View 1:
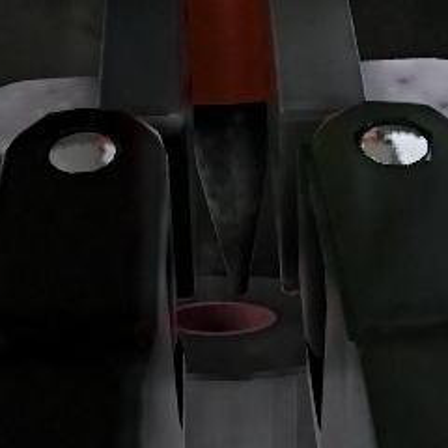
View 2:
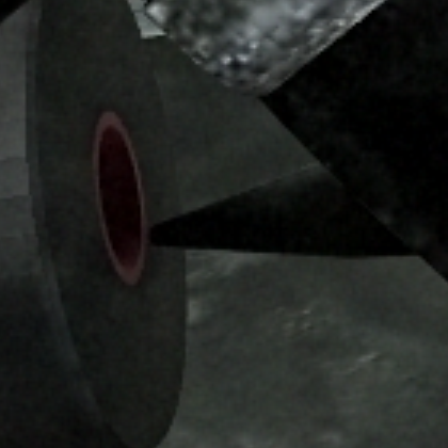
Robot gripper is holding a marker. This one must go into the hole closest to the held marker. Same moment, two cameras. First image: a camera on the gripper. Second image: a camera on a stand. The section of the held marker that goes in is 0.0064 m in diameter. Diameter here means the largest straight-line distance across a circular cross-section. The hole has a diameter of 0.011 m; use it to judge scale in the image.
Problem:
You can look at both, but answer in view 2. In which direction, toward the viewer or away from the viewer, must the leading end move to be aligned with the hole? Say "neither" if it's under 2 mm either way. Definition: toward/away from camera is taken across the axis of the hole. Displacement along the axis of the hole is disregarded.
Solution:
neither
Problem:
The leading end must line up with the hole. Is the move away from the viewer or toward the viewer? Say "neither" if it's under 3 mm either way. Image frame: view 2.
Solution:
neither
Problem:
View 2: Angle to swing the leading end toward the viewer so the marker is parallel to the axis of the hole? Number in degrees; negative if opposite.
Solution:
-3
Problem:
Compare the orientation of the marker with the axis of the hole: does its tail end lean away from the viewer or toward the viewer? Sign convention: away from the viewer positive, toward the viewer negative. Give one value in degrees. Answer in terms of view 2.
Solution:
3
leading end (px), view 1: [240, 294]
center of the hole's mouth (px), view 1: [217, 317]
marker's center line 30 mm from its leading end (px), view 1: [224, 28]
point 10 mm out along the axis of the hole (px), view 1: [216, 230]
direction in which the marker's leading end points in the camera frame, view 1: [0.06, 0.98, 0.19]
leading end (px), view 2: [148, 236]
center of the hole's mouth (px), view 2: [120, 197]
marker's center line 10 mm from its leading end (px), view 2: [282, 216]
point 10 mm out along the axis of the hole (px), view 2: [252, 178]
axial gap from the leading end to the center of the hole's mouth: 2 mm
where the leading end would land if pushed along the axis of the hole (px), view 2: [122, 240]
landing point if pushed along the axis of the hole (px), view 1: [240, 311]
